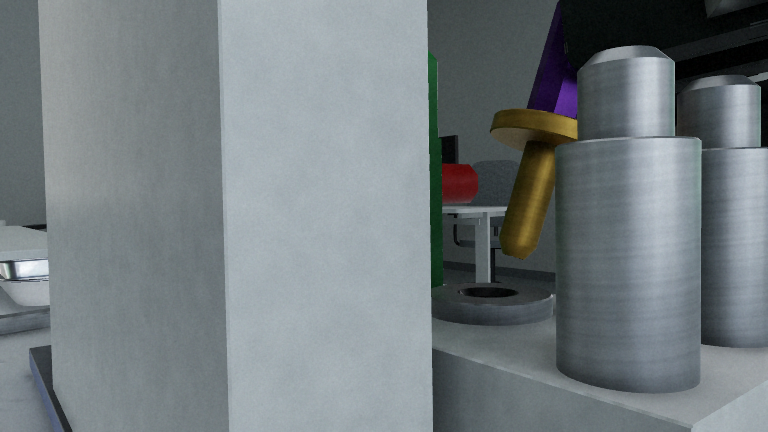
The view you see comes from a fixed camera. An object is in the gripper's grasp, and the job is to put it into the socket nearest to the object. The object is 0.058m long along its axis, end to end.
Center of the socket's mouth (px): (487, 292)
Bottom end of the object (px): (513, 256)
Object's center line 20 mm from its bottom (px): (540, 164)
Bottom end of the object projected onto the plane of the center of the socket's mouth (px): (513, 292)

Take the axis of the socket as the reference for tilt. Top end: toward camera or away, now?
away

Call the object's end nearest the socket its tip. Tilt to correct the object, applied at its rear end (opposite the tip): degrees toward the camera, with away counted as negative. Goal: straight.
6.8°

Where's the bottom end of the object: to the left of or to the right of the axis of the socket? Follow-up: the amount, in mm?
5.3 mm right

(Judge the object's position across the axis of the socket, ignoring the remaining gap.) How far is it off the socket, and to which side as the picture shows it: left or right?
5.3 mm to the right

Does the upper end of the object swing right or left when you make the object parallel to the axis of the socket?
Left

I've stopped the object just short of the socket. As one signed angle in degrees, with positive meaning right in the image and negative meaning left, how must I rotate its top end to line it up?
-16.4°
